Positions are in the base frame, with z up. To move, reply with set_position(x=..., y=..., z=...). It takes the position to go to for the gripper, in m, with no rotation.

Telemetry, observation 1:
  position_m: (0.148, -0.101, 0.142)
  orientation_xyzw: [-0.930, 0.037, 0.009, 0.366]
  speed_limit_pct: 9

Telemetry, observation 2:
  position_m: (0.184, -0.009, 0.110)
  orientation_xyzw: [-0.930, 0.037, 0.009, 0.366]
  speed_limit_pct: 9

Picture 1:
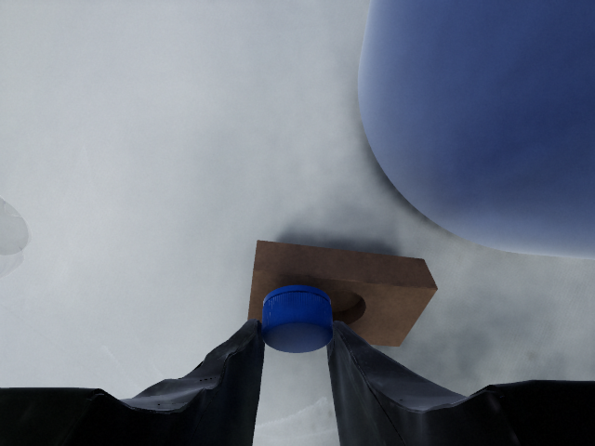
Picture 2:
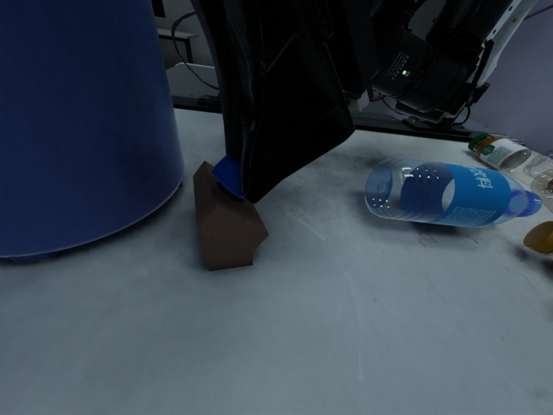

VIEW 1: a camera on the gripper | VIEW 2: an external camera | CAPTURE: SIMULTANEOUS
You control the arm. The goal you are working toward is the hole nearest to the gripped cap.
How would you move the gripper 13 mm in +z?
set_position(x=0.184, y=-0.009, z=0.123)
